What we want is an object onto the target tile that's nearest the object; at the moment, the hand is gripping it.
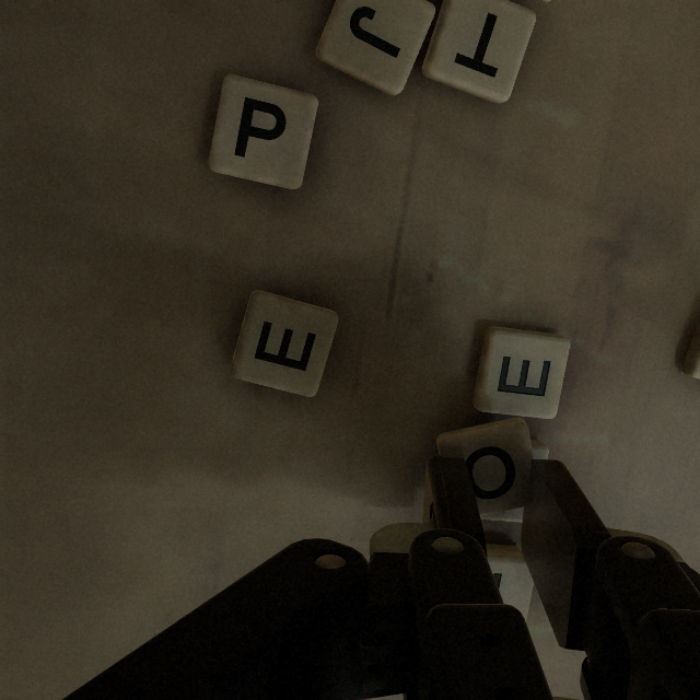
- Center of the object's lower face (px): [486, 465]
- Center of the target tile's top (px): [504, 482]
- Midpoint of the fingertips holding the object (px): [489, 498]
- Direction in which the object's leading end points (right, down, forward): [-0.04, -0.25, 0.97]
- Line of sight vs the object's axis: 26 degrees
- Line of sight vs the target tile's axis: 28 degrees
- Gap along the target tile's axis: 7 mm
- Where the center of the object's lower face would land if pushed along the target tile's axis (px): [476, 455]

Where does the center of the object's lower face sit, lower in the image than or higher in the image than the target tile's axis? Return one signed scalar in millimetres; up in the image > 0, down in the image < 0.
7

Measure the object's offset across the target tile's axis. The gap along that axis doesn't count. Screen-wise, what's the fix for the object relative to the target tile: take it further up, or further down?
Take it further down on the screen.

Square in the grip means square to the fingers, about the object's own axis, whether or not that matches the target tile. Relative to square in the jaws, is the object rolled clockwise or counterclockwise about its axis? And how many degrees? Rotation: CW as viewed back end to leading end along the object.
14 degrees counterclockwise

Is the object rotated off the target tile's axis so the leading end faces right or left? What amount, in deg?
7 degrees right

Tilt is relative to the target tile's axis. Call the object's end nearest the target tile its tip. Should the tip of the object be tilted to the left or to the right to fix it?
The tip should be tilted to the left.

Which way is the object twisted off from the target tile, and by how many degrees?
Counterclockwise, 21°

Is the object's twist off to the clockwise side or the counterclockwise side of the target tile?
counterclockwise

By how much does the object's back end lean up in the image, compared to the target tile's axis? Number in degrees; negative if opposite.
-4
